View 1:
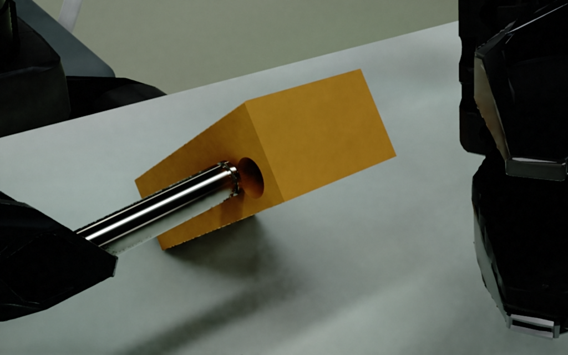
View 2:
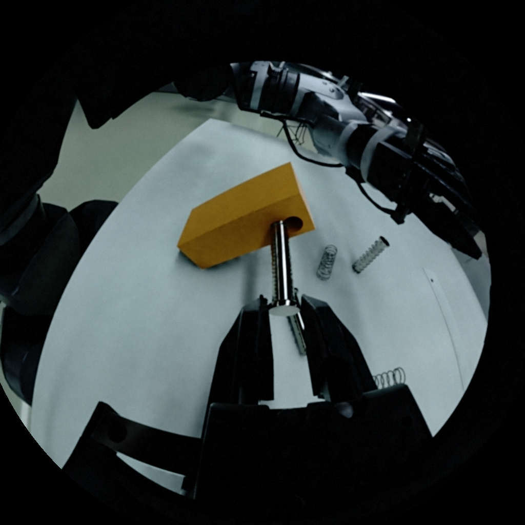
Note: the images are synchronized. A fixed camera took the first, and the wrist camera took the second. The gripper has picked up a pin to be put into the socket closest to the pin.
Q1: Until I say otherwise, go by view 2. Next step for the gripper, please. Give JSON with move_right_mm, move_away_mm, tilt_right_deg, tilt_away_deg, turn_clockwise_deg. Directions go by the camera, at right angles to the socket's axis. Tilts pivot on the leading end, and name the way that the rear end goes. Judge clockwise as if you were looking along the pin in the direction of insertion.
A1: {"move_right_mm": 9.4, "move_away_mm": 0.4, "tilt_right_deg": 1, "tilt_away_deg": -6, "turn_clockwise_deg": 0}
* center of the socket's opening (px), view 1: [250, 178]
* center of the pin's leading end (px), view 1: [232, 176]
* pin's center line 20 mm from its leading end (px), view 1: [180, 201]
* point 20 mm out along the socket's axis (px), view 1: [197, 197]
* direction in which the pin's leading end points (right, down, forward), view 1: [0.75, -0.39, 0.53]
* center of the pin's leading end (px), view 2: [278, 226]
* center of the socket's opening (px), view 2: [292, 224]
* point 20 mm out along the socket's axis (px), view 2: [296, 246]
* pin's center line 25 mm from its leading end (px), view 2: [281, 257]
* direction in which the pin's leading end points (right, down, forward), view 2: [0.00, -0.83, 0.55]
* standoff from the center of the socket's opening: 1 mm
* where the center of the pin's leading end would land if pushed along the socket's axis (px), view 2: [278, 225]
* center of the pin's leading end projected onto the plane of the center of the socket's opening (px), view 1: [233, 175]
